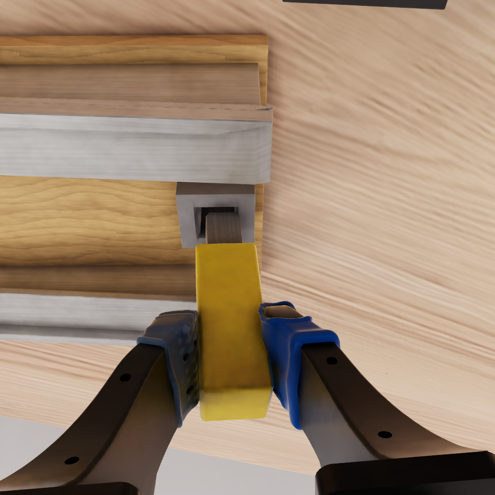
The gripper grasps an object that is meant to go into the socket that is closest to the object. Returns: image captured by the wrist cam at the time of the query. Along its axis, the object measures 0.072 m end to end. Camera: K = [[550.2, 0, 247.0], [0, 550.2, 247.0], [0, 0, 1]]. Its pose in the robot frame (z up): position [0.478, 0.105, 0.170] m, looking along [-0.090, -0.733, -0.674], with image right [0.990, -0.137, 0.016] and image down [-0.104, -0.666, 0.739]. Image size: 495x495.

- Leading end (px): (221, 221)
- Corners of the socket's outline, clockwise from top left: (195, 208), (237, 207), (237, 236), (197, 237)
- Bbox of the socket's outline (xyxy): [195, 207, 237, 237]
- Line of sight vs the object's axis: 46.0°
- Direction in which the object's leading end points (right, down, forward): [-0.09, -0.75, 0.66]
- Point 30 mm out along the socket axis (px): (214, 286)
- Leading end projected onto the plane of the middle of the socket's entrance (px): (221, 218)
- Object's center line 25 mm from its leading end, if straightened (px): (220, 274)

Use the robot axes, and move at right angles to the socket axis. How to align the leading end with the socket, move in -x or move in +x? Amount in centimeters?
0.22 cm -x

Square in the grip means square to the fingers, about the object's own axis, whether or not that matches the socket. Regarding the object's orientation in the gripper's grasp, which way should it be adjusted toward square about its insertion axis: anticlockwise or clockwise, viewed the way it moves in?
Anticlockwise

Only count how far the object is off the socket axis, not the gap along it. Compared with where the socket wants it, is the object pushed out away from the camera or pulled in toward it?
Pulled in

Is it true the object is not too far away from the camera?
Yes

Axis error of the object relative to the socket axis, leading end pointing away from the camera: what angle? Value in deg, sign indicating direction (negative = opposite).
-0.9

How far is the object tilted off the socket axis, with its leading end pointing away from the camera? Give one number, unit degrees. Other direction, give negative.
-0.9

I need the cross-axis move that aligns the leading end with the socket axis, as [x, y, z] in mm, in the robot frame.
[-2.2, -1.7, 0.0]

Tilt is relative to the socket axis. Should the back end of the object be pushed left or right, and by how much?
Left, 4.0°

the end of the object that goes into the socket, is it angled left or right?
left

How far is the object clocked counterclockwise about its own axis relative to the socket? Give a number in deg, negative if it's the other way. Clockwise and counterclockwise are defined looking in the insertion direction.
-3.7

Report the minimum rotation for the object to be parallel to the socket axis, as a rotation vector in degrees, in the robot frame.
[-2, -4, 0]

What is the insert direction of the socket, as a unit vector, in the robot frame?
[0.00, 0.00, -1.00]

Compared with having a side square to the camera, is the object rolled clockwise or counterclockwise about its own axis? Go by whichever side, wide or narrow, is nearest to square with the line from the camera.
Clockwise
